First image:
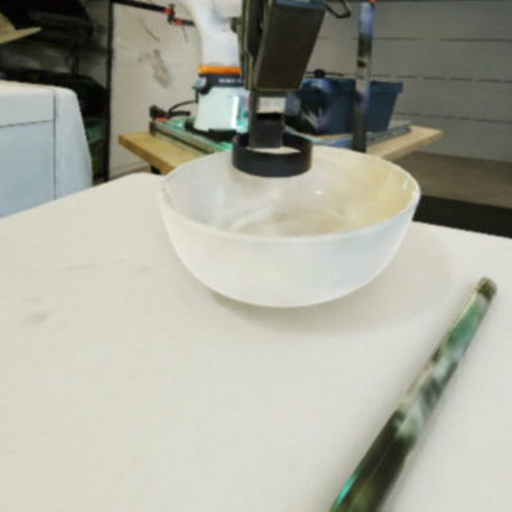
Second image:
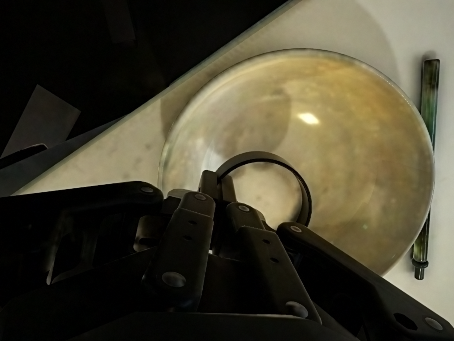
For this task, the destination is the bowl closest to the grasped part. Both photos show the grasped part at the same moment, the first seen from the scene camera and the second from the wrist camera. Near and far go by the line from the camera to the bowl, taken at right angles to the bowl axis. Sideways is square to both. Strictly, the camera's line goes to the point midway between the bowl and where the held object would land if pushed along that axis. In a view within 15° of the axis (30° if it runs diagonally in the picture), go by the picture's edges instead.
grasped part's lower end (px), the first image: (272, 162)
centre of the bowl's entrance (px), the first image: (291, 174)
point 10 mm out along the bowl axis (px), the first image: (292, 157)
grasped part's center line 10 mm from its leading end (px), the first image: (273, 147)
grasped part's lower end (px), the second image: (255, 199)
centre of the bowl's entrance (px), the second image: (292, 195)
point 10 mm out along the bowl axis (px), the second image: (297, 202)
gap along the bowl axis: 2.0 mm
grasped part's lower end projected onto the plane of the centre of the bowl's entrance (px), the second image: (254, 198)
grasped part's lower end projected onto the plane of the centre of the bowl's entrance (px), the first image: (272, 165)
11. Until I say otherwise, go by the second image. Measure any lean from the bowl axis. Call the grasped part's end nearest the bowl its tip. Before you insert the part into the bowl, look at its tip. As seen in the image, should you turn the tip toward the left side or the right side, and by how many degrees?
The right side, 3.9 degrees
